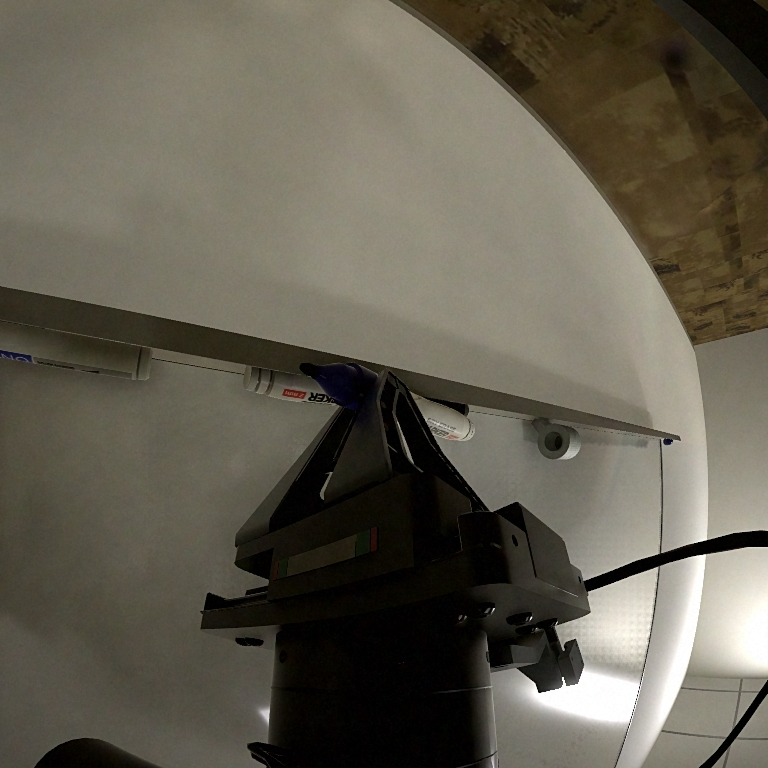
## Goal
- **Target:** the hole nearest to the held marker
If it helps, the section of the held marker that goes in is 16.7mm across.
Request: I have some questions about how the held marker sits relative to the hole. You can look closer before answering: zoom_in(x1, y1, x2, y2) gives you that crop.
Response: zoom_in(390, 320, 630, 560)
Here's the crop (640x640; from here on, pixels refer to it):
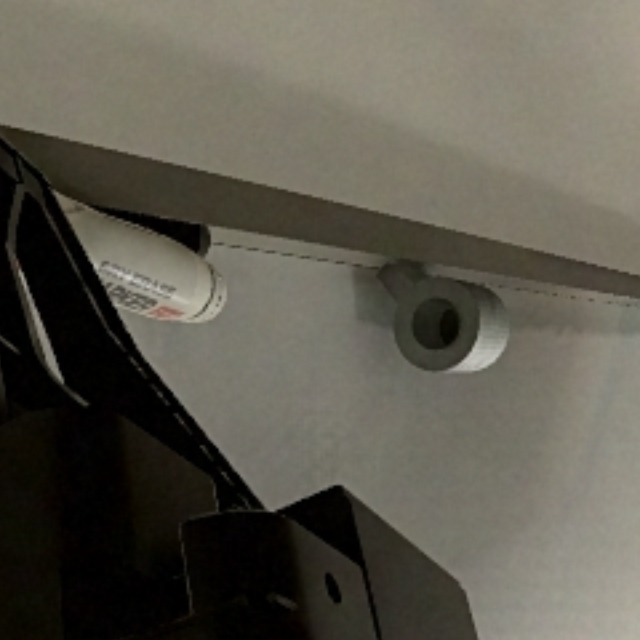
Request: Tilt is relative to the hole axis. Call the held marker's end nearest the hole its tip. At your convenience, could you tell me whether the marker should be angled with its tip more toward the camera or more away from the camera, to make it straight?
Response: Toward
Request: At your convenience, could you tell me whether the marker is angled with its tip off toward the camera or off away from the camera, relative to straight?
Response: Away
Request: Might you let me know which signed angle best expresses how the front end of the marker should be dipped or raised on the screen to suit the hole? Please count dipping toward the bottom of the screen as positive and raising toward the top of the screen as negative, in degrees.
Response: -6°
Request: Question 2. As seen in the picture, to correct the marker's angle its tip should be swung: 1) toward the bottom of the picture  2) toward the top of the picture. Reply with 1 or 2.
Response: 2
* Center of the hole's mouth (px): (435, 323)
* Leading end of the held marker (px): (201, 293)
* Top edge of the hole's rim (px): (439, 297)
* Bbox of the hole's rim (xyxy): [411, 297, 460, 350]
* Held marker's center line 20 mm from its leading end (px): (160, 278)
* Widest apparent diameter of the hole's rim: 53 px
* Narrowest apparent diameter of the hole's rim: 48 px
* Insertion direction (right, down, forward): [0.71, 0.17, 0.68]
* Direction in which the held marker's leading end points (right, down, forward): [0.61, 0.27, 0.75]
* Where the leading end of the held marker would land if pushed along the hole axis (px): (436, 324)
